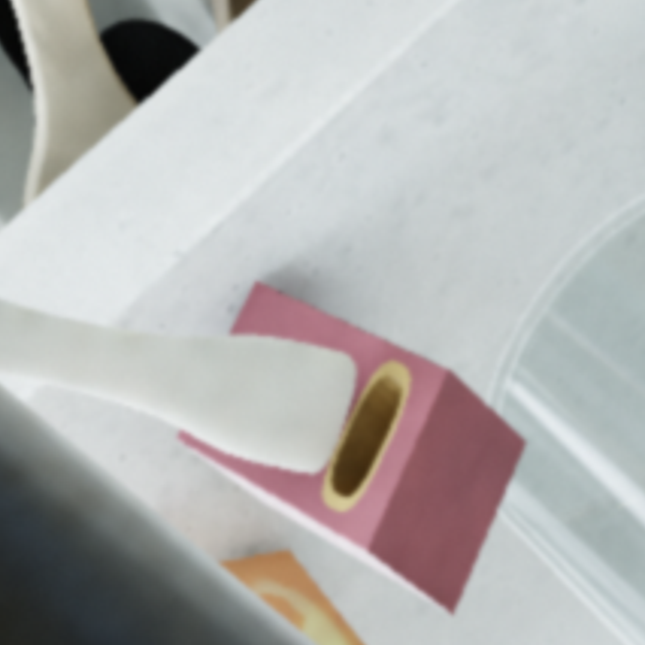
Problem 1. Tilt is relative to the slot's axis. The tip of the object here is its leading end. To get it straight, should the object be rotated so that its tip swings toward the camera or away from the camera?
Toward the camera
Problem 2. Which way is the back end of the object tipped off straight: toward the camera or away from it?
The back end is tipped toward the camera.
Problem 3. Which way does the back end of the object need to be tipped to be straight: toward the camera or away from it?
The back end needs to be tipped away from the camera.
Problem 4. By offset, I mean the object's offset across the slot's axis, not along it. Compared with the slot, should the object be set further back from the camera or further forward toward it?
Further forward
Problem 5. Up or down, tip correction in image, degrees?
Down 13.5°
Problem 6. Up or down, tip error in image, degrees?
Up 13.5°
